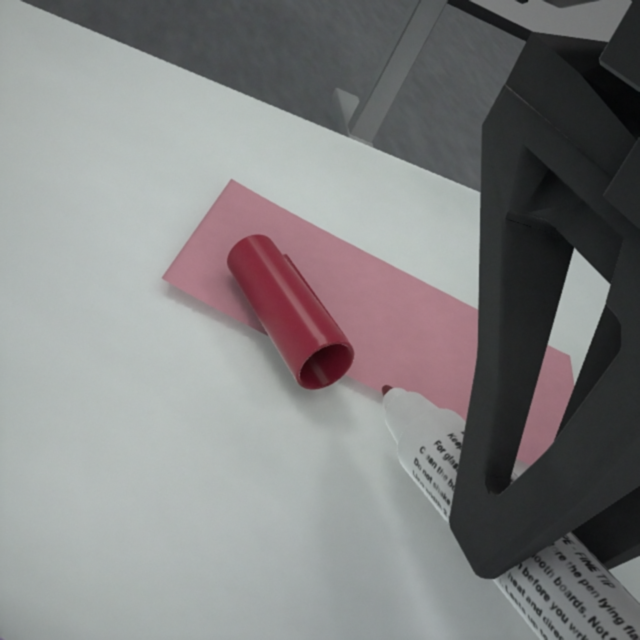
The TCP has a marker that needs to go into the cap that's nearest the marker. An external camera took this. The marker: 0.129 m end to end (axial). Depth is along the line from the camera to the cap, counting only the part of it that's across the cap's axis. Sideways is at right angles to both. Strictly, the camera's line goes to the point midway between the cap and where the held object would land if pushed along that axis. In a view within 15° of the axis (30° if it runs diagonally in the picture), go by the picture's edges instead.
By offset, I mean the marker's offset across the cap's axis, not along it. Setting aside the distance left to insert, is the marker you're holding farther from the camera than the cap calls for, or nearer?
Farther

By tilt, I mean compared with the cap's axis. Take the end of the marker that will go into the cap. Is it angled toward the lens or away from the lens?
Away from the lens

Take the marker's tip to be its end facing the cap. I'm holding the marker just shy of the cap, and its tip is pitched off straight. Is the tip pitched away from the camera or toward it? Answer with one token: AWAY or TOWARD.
AWAY

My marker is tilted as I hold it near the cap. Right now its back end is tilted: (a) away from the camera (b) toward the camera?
b

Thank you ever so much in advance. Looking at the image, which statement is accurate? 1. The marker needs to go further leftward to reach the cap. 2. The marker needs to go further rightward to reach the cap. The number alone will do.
1

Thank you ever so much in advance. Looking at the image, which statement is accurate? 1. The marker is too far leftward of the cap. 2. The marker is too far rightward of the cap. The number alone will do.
2
